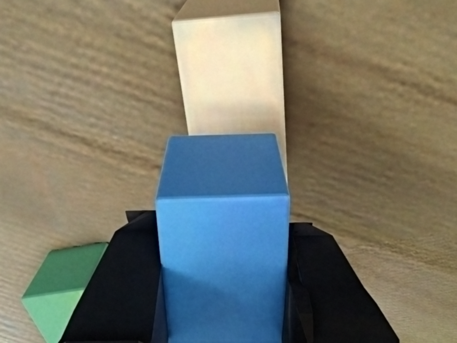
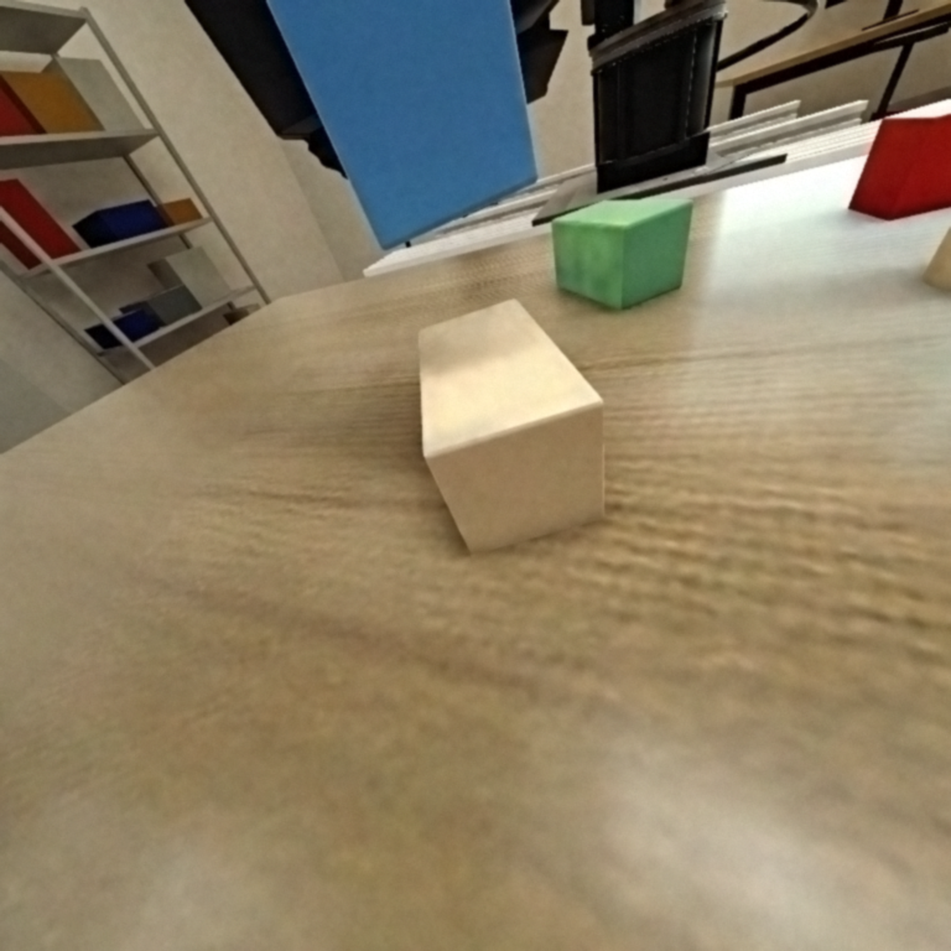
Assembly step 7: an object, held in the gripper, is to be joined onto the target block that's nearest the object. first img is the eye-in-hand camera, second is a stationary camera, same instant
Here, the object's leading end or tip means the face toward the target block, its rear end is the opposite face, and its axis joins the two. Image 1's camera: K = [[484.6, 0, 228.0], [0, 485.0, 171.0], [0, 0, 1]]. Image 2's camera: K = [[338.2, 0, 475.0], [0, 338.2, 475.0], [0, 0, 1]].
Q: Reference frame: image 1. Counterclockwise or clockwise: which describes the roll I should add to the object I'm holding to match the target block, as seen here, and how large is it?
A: Counterclockwise, 5°.
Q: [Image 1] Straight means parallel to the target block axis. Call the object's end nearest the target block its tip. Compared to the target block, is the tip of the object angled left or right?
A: Left.
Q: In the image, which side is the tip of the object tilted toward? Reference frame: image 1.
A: Left
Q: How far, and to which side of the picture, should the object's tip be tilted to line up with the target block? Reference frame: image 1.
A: 5° to the right
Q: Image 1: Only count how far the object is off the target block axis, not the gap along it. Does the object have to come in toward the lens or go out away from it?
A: in
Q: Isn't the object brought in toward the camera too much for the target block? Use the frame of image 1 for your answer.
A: No
